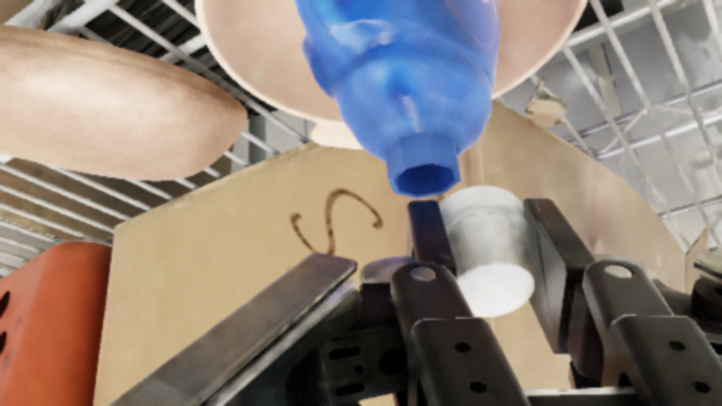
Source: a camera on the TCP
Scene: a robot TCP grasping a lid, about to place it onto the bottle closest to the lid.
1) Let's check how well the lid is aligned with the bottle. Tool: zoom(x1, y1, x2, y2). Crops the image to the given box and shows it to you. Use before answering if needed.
zoom(310, 96, 620, 406)
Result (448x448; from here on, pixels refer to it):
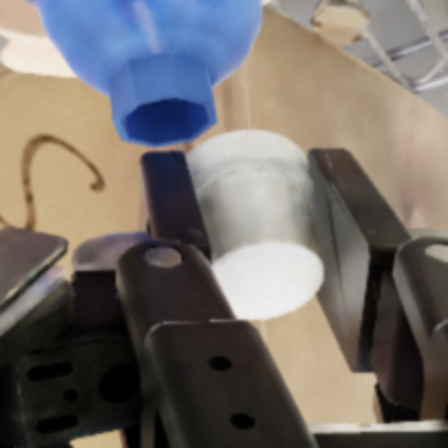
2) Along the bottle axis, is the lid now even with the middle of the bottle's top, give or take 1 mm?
no
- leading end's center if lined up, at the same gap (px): (174, 190)
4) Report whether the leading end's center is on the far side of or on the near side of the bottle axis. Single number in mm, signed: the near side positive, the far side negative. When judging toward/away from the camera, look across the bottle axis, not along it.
1
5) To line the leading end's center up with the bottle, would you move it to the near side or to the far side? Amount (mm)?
far side, 1 mm
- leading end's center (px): (238, 179)
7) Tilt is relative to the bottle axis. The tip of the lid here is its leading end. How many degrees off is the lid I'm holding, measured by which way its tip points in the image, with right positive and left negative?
-2.4°
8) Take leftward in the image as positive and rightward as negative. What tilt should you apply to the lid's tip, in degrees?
-2.4°
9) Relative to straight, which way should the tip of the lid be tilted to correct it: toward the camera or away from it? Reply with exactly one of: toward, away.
toward
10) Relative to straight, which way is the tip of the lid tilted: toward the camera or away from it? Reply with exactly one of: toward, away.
away
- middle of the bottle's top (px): (165, 121)
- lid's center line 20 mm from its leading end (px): (259, 269)
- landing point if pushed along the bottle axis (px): (227, 111)
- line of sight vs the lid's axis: 47.0 degrees
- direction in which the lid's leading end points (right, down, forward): [-0.05, -0.70, 0.72]
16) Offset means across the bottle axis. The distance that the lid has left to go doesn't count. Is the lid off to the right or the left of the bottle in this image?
The right
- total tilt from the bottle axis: 17.8 degrees
